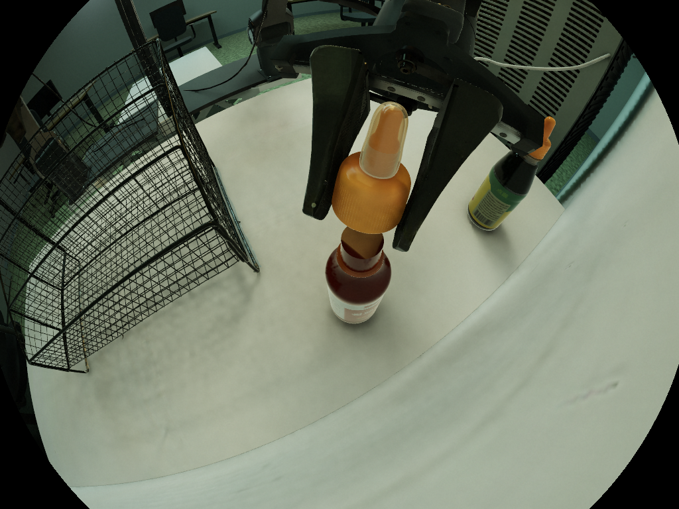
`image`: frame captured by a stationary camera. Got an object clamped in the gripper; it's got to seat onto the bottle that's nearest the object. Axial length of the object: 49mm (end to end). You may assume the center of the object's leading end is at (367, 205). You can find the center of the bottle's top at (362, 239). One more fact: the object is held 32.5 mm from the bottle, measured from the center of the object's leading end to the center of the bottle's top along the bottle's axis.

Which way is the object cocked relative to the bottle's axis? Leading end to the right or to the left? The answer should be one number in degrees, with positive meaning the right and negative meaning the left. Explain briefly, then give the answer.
Leading end at (367, 205)
30 mm back along its center line: (382, 151)
If it were straight, that would be at (374, 156)
The difference has a component of 8.1 px to the right
At about 2.76 px/mm, that's 8.1 / 2.76 = 2.9 mm
Its top leans asin(2.9 / 30) = 6° that way, so its leading end points to the left
So: -6
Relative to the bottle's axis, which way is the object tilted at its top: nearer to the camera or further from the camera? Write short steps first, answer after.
If it were straight, the object would be seen about 37° from end-on
It's seen about 44° from end-on
Its top leans 44 - 37 = 7° further from the camera, so its leading end points nearer to the camera
So: Further
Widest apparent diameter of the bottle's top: 43 px
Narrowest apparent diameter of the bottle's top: 38 px
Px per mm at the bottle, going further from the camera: 1.5
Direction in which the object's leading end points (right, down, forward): [-0.11, 0.52, 0.85]
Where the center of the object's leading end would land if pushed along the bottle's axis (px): (362, 239)
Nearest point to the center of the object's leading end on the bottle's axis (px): (367, 205)
